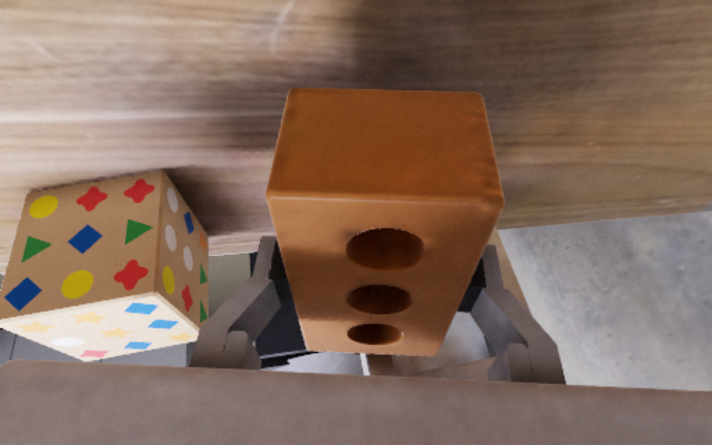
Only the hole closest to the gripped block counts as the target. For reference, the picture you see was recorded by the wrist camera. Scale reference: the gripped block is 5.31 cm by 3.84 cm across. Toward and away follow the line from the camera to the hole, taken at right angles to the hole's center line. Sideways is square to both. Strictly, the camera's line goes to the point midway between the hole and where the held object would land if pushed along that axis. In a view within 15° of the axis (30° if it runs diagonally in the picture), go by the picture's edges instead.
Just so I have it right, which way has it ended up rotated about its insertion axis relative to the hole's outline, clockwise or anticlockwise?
Clockwise
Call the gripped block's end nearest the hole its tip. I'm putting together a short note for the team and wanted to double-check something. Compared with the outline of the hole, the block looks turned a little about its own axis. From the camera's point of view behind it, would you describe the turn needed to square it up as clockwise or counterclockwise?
Counterclockwise
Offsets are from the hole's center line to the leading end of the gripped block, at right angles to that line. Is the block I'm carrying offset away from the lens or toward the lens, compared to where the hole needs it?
It's offset toward the lens.
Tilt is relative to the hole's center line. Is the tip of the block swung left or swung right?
It's swung right.
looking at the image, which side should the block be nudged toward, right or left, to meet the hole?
right
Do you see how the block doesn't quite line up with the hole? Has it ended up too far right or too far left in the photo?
It's ended up too far left.
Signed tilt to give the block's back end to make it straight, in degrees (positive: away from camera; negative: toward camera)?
-5°
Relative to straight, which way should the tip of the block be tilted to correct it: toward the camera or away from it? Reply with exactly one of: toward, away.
away
